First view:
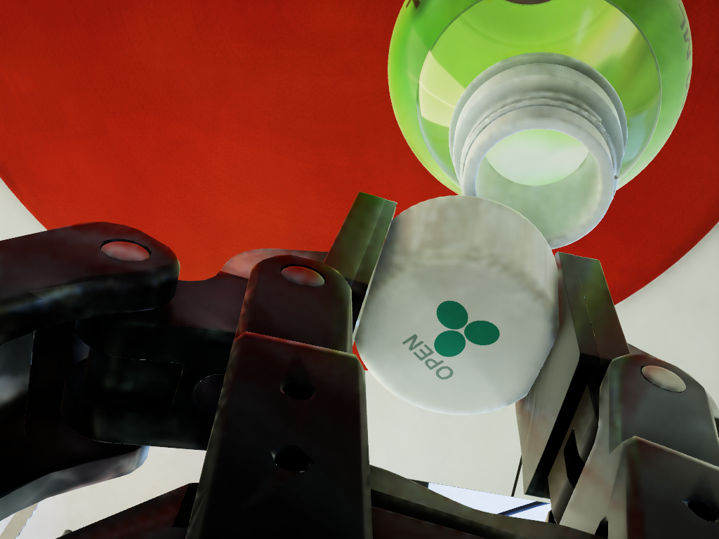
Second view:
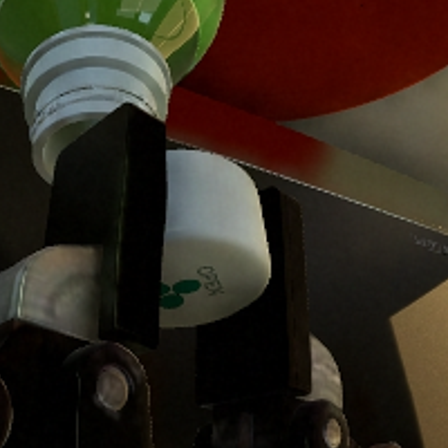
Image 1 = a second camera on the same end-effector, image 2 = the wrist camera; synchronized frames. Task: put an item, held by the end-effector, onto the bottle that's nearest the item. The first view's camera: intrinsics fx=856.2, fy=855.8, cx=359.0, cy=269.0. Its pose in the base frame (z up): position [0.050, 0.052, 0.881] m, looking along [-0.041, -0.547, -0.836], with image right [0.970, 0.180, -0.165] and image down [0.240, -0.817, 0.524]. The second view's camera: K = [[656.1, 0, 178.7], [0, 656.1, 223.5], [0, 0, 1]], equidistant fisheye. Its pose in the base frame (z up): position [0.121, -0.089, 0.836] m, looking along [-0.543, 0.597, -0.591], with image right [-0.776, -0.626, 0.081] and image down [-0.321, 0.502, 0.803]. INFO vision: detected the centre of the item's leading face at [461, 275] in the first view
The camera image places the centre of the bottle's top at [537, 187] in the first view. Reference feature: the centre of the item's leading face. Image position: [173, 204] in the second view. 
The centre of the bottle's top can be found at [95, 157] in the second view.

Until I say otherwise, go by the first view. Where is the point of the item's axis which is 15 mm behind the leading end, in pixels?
[454, 330]
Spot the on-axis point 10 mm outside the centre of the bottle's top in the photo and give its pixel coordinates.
[537, 215]
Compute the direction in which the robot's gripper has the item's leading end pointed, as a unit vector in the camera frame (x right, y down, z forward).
[0.17, -0.53, 0.83]
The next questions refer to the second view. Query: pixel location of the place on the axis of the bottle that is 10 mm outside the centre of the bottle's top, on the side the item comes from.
[95, 197]
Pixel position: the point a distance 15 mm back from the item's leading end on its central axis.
[180, 275]
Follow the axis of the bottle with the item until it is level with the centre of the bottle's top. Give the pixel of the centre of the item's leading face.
[167, 143]
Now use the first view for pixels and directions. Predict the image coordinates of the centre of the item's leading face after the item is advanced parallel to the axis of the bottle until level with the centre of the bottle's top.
[467, 230]
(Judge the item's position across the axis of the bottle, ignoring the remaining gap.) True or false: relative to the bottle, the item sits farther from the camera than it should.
True
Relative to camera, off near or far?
Far
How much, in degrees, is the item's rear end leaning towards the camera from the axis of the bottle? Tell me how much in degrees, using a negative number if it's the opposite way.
0
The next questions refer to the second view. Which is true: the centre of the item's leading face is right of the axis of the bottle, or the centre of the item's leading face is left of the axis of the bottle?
Right
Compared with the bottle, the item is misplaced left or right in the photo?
Right
